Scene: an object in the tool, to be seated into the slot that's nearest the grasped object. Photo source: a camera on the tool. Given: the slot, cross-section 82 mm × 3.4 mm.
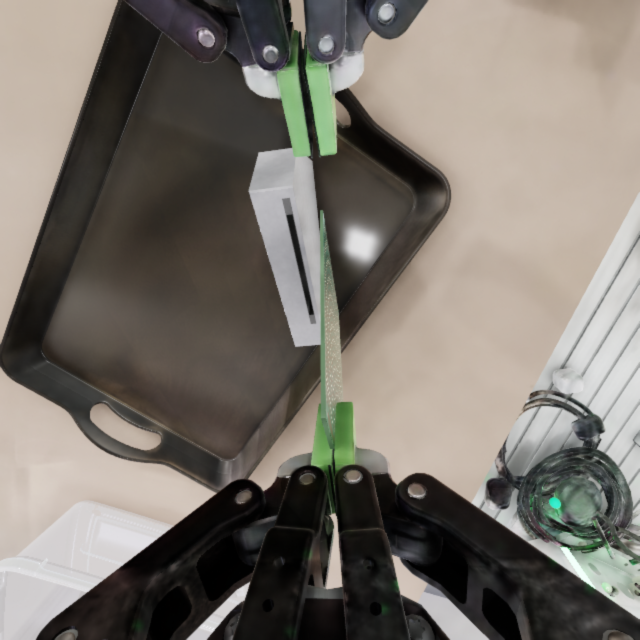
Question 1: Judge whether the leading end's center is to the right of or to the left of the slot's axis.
Right
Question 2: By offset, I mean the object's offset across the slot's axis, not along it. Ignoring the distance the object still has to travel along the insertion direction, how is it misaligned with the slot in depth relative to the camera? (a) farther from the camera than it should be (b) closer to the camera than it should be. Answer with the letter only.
b
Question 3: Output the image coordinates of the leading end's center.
x=330, y=268
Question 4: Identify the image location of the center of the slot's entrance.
x=302, y=271
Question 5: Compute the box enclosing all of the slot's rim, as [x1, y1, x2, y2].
[286, 214, 314, 315]
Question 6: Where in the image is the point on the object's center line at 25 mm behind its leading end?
x=331, y=296
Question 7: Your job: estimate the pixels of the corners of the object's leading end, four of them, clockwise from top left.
x=319, y=210, x=322, y=209, x=338, y=313, x=336, y=313
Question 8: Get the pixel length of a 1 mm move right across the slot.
1.6
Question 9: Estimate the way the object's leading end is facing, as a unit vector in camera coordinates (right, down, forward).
[0.00, -0.73, 0.68]
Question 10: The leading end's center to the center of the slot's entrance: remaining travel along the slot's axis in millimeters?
5 mm
